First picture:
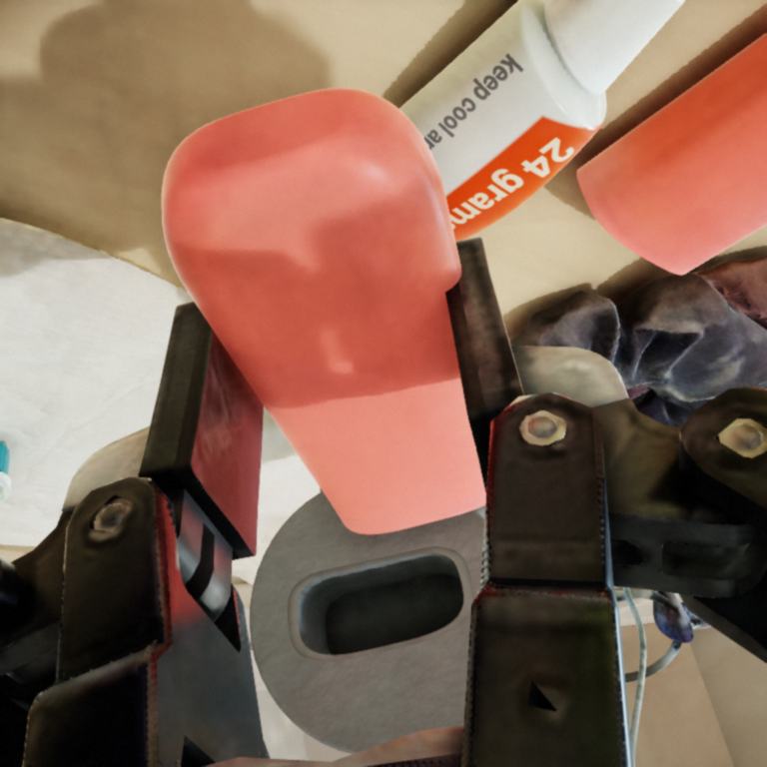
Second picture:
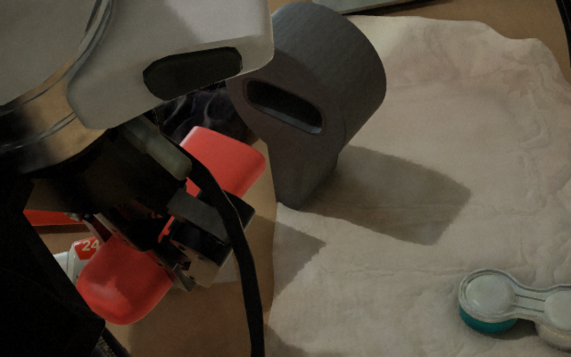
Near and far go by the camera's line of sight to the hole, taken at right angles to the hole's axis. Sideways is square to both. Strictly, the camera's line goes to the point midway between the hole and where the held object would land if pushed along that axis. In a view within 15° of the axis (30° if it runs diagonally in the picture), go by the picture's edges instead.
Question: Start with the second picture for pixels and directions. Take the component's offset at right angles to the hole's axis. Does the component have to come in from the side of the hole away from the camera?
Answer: Yes
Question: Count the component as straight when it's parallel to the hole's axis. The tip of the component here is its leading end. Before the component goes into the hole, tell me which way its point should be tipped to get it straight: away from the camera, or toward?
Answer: Away
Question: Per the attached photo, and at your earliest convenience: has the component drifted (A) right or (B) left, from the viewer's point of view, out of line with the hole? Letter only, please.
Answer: B
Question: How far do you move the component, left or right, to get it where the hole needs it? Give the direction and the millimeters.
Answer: 5.1 mm right
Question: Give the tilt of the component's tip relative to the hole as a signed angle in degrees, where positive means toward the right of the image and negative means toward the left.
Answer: -4.1°
